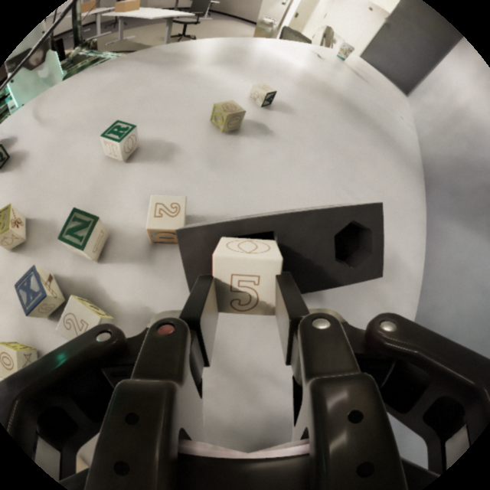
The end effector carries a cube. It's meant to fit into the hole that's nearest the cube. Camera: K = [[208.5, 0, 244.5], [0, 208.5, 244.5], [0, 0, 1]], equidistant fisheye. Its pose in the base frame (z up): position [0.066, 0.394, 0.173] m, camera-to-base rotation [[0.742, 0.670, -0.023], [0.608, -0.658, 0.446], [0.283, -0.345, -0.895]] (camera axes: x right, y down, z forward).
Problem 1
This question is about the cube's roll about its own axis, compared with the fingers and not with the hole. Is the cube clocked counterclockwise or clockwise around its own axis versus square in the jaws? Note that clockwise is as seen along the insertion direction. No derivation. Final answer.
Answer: Clockwise
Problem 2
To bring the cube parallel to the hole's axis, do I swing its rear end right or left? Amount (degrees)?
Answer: 0°
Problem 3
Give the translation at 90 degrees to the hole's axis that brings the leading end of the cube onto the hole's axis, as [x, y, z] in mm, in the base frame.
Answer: [1.8, 1.8, 1.0]
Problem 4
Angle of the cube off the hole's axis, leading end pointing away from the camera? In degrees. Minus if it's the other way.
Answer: -4
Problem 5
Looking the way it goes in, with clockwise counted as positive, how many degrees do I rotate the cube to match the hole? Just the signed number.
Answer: -12
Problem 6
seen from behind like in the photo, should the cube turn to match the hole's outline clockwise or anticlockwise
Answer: anticlockwise
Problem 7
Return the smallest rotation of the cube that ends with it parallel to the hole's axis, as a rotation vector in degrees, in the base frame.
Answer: [-4, -3, -1]
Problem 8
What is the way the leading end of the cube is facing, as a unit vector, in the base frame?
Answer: [-0.19, 0.63, -0.75]
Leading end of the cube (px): [247, 263]
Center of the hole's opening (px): [251, 261]
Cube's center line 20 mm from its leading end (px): [246, 278]
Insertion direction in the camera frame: [0.02, -0.21, 0.98]
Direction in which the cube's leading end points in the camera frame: [0.03, -0.29, 0.96]
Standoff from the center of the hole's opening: 3.2 mm
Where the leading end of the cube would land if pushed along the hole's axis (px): [247, 261]
